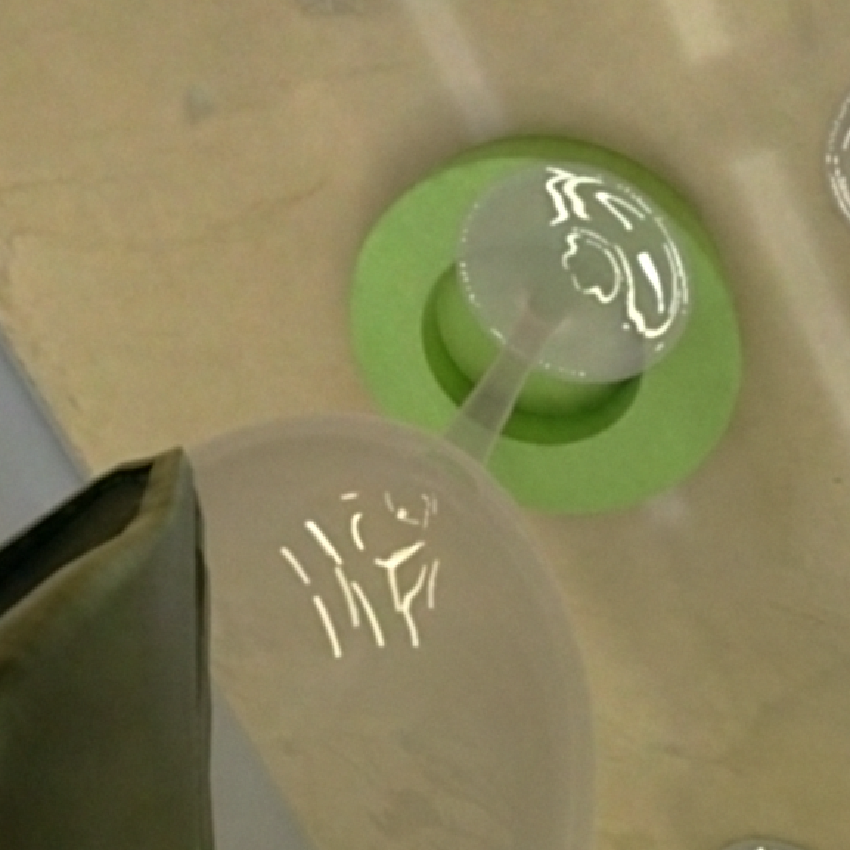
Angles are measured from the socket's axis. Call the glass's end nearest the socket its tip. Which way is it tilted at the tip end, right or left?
right
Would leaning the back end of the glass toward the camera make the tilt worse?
No
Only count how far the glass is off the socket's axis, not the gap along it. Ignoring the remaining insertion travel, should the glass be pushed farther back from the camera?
Yes.
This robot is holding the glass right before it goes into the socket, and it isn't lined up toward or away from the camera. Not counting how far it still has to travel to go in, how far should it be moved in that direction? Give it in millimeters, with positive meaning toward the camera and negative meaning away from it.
-33.2 mm
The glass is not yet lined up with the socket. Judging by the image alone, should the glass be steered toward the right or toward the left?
Toward the left
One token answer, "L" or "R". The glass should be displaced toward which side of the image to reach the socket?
L
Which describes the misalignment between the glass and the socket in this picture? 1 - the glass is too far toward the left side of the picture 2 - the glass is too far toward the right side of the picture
2
